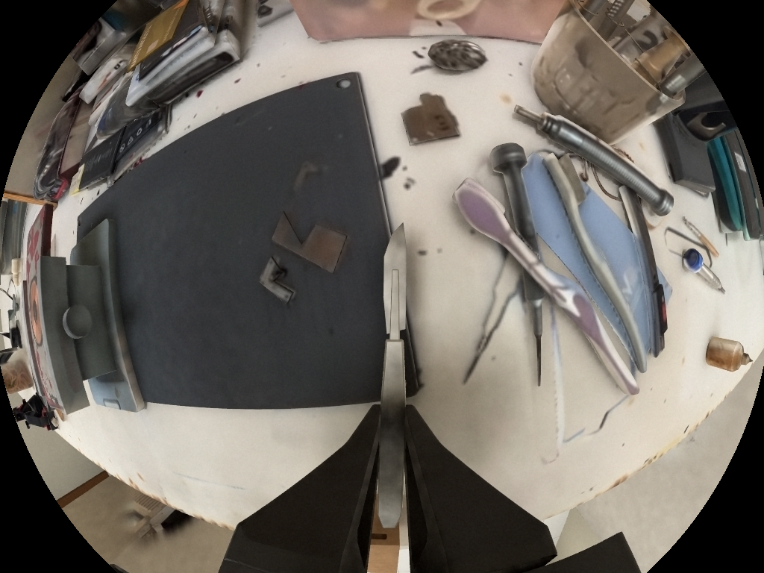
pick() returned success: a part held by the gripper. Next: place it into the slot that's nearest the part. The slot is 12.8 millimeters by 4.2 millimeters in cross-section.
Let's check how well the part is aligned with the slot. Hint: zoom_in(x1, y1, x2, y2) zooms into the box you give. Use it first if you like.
zoom_in(330, 460, 430, 560)
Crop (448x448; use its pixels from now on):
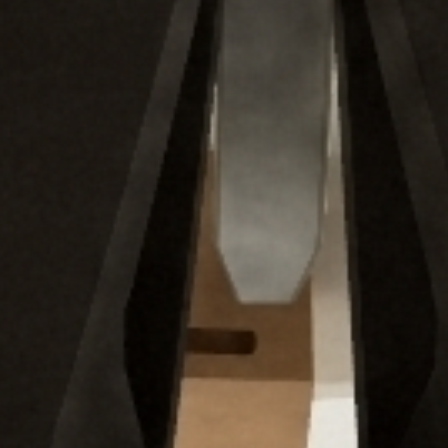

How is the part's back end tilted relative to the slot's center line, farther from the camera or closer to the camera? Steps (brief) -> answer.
If it were straight, the part would be seen about 38° from end-on
It's seen about 42° from end-on
Its back end leans 42 - 38 = 4° farther from the camera, so its leading end points closer to the camera
So: Farther

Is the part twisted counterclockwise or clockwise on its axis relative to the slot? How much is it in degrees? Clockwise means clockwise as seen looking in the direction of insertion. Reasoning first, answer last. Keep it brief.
Across its leading end, its midline runs from (233,296) to (298,296)
Matched to the slot, that would run from (233,296) to (298,297)
So it's rolled about 1° counterclockwise
So: Counterclockwise, 1°

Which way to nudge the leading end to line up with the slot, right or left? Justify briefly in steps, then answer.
Leading end at (265,296), slot at (202,340)
Gap along the axis ≈ 10.7 mm
Pushed straight in, it lands at (263,345)
Its miss has a component of 61.3 px right
Scale that way ≈ 8.56 px/mm
Offset = 61.3 / 8.56 = 7.2 mm
So: Left

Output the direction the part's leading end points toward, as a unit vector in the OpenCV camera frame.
[-0.01, 1.00, -0.06]

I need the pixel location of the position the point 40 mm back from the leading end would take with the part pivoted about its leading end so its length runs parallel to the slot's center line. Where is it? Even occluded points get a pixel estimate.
(277,60)
